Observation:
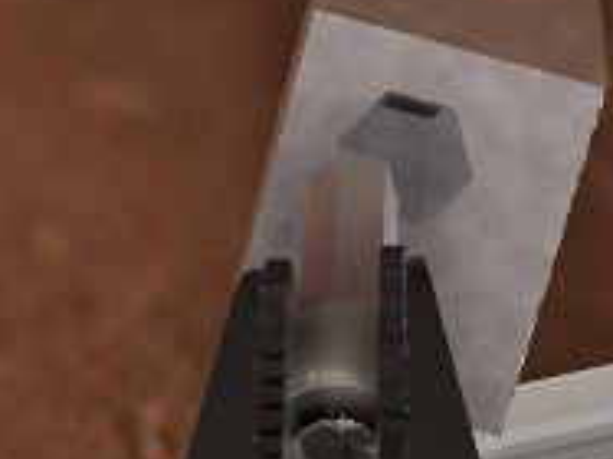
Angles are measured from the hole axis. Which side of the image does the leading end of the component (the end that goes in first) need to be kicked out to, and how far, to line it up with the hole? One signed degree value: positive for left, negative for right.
-2°

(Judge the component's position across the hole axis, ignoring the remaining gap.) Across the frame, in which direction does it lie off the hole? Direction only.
left
